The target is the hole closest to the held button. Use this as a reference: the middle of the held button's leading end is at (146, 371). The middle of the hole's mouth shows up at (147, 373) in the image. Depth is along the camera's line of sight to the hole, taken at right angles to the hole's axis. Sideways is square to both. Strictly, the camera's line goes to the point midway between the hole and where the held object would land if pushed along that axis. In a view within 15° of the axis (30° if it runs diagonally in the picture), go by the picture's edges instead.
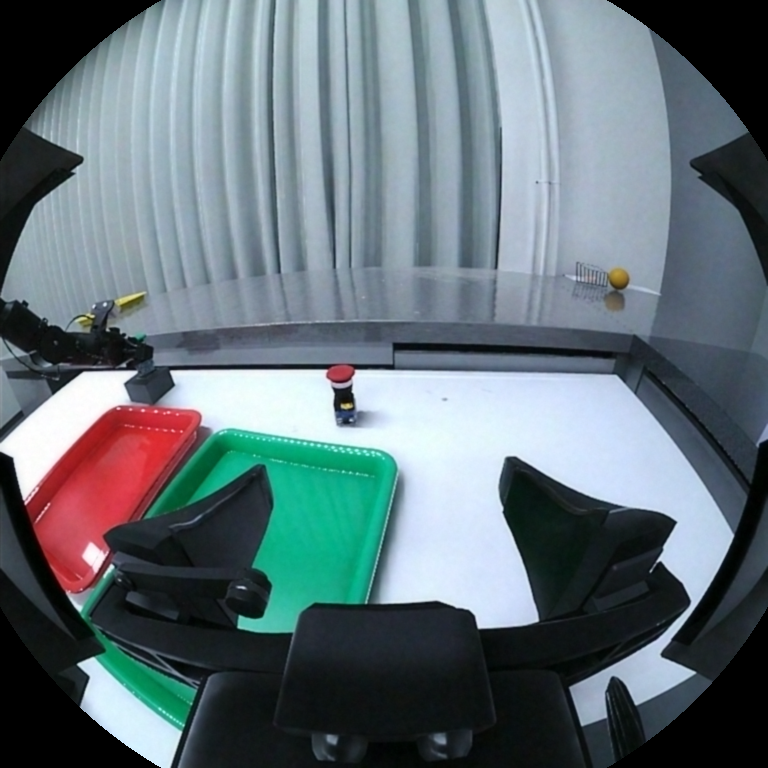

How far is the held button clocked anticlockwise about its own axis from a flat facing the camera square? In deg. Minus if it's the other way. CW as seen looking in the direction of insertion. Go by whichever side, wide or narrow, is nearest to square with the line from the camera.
+21

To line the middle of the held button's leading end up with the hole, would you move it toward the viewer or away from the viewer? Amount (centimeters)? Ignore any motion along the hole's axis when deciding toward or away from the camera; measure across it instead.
Can't tell exactly from this view: probably between 2.40 cm toward and 0.30 cm away. A closer look or another angle would help.

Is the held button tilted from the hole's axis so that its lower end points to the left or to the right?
Left

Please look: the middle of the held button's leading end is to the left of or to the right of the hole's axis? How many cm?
0.20 cm left

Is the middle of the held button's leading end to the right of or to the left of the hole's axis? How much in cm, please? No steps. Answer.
0.20 cm left

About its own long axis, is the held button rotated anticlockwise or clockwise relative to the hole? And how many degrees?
13° clockwise

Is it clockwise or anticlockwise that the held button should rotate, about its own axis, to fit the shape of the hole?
Anticlockwise

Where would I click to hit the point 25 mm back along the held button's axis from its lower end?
(143, 359)

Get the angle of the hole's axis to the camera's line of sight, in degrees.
72

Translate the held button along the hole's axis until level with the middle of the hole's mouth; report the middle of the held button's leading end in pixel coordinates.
(146, 372)
